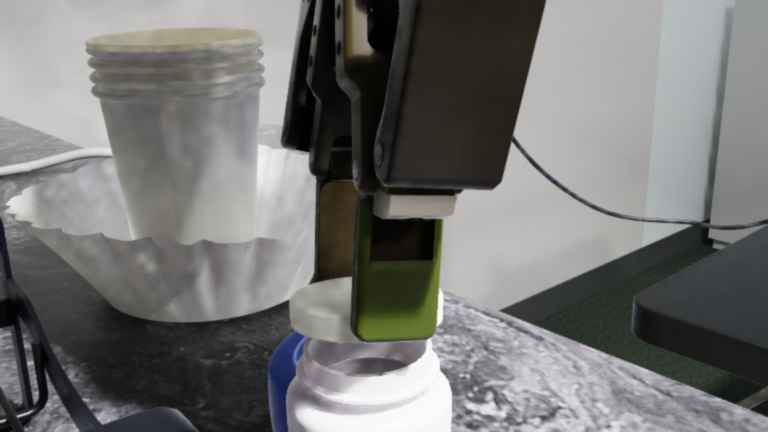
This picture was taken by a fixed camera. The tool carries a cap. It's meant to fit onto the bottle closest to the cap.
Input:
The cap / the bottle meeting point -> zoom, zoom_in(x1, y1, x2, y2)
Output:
zoom_in(290, 192, 530, 432)
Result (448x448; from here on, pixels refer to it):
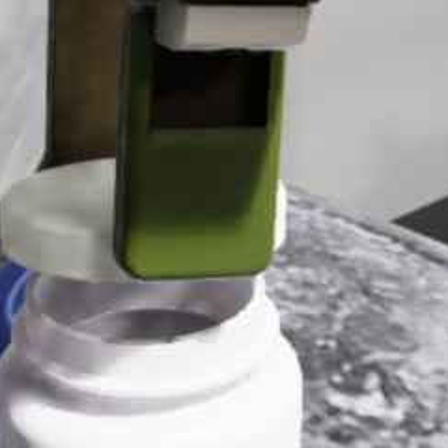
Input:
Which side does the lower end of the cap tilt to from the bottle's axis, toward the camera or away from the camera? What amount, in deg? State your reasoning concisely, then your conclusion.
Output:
Lower end at x=143, y=237
10 mm back along its center line: x=141, y=173
If it were straight, that would be at x=142, y=176
The difference has a component of 3.7 px away from the camera
At about 2.56 px/mm, that's 3.7 / 2.56 = 1.4 mm
Its tail end leans asin(1.4 / 10) = 8° that way, so its lower end points toward the camera
Answer: toward, 8 degrees
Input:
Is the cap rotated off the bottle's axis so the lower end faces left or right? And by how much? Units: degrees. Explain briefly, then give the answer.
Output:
Lower end at x=143, y=237
10 mm back along its center line: x=141, y=173
If it were straight, that would be at x=142, y=176
The difference has a component of 0.7 px left
At about 6.62 px/mm, that's 0.7 / 6.62 = 0.1 mm
Its tail end leans asin(0.1 / 10) = 1° that way, so its lower end points right
Answer: right, 1 degree
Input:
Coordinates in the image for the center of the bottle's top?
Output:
x=144, y=285
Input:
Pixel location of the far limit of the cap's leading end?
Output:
x=143, y=199
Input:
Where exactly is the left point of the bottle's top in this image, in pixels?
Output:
x=23, y=289
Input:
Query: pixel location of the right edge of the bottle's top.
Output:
x=265, y=282
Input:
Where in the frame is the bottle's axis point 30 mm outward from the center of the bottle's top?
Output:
x=140, y=102
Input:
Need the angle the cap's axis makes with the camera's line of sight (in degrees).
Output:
73 degrees
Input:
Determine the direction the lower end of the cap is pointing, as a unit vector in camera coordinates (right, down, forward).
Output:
[0.03, 0.99, 0.16]
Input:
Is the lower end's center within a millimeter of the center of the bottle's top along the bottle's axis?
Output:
no
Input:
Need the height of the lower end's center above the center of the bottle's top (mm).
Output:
7.9 mm
